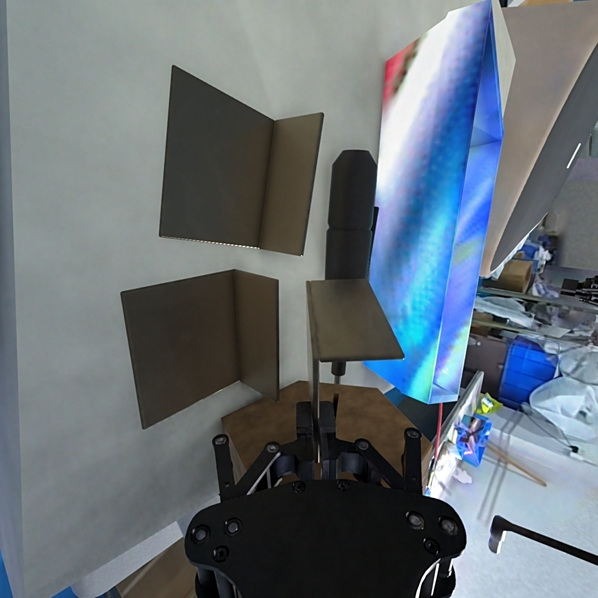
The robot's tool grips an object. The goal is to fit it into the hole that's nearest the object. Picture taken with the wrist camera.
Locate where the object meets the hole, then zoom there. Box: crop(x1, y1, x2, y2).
crop(160, 310, 430, 580)
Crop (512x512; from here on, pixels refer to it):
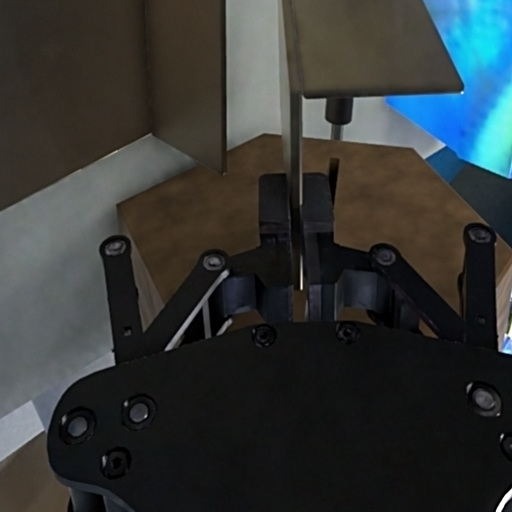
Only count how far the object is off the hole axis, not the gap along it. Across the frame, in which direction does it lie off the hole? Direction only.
left
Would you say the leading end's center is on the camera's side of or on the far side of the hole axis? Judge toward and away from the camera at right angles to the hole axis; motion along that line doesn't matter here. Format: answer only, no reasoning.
Far side
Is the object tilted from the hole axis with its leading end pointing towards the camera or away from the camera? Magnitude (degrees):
9° away
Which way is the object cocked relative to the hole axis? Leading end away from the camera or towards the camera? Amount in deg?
9° away
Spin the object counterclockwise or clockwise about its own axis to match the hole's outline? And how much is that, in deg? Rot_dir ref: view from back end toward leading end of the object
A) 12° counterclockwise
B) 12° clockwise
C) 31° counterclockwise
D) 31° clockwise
B
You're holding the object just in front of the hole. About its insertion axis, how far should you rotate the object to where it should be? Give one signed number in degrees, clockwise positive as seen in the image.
+12°
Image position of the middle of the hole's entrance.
(324, 229)
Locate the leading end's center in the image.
(289, 183)
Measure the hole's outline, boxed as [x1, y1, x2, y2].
[302, 157, 339, 332]
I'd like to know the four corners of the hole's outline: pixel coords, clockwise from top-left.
(328, 157), (339, 158), (318, 332), (302, 330)
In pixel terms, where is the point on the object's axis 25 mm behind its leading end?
(288, 125)
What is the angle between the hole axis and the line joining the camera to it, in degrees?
49
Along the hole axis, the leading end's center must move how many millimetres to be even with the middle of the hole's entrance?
16.6 mm
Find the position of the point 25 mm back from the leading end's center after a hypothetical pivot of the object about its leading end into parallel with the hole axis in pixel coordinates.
(289, 118)
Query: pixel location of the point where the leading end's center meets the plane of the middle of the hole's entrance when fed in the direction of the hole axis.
(289, 223)
